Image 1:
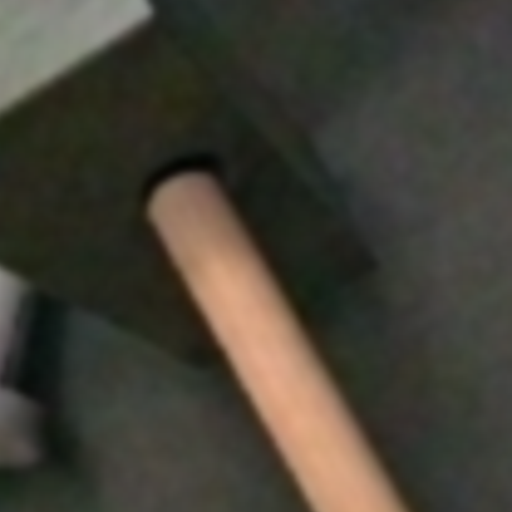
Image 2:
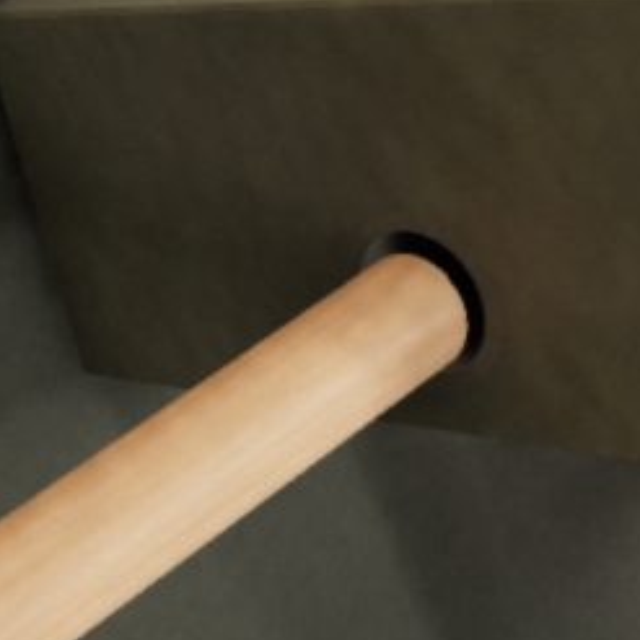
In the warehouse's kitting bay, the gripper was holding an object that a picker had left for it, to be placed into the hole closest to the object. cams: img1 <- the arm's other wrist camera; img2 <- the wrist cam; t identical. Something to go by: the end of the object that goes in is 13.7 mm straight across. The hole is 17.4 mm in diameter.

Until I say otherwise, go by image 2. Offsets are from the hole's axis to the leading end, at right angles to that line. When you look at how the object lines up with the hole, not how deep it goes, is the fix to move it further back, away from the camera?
Yes
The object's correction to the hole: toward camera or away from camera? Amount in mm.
Away from camera, 2.6 mm.
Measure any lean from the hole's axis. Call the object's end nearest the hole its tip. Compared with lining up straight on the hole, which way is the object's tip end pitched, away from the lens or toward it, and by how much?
Toward the lens, 3°
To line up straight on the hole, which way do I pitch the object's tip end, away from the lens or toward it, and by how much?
Away from the lens, 3°
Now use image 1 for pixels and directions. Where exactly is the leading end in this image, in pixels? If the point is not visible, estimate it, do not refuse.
(181, 193)
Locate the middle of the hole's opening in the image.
(189, 187)
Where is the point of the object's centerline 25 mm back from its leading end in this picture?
(246, 306)
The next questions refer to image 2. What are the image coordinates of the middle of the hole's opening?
(420, 303)
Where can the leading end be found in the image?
(425, 304)
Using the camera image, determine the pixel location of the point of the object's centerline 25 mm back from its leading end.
(274, 411)
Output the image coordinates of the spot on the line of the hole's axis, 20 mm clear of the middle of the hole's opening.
(308, 383)
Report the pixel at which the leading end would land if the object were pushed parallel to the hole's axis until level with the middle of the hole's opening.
(435, 296)
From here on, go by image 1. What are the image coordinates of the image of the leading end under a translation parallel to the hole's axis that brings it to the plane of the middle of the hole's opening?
(177, 184)
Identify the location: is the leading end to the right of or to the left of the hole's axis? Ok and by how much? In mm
1.6 mm left
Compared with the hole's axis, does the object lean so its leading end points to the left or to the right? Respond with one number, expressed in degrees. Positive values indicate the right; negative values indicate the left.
-3
